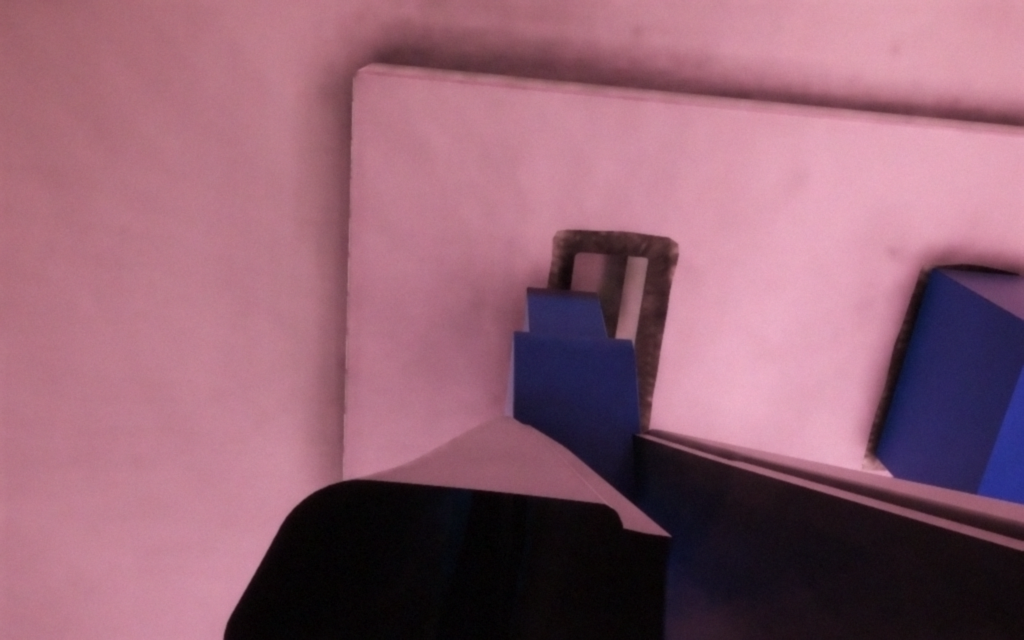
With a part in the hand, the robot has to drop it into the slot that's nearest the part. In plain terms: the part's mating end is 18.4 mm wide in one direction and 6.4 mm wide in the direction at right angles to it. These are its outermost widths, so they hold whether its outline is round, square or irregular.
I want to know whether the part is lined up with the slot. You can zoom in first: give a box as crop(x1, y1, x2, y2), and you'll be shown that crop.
crop(360, 200, 780, 620)
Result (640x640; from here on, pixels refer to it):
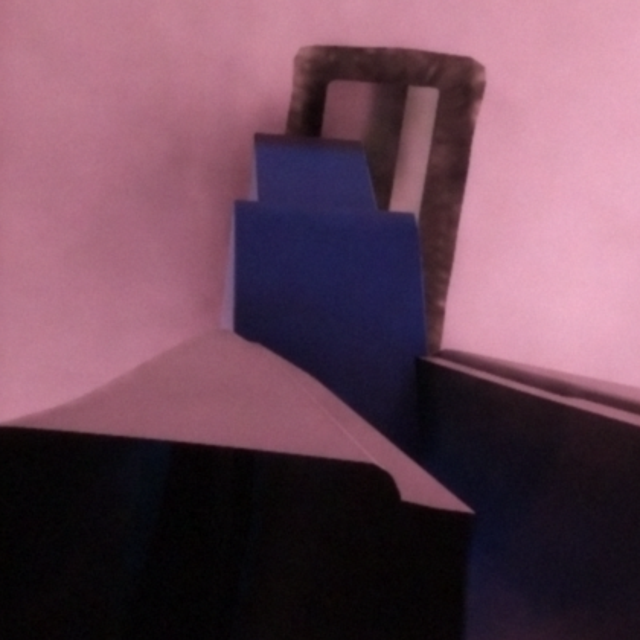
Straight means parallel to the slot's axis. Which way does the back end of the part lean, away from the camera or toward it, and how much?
Away from the camera, 7 degrees.
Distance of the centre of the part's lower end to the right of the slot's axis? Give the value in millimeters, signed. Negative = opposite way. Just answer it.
-5.3
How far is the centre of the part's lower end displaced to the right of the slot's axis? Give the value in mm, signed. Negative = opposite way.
-5.3
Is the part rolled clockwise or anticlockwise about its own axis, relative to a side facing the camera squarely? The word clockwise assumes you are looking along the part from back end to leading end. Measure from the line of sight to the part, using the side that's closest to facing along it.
clockwise
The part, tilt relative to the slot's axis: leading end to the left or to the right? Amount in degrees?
right, 4 degrees
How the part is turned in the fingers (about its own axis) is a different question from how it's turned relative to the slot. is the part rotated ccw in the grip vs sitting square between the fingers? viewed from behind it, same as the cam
yes
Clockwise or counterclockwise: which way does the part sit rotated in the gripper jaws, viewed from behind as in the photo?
Counterclockwise
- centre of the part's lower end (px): (290, 266)
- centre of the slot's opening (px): (364, 225)
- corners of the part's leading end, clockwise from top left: (254, 132), (362, 140), (322, 386), (226, 379)
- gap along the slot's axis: 3.3 mm
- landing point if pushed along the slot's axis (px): (286, 245)
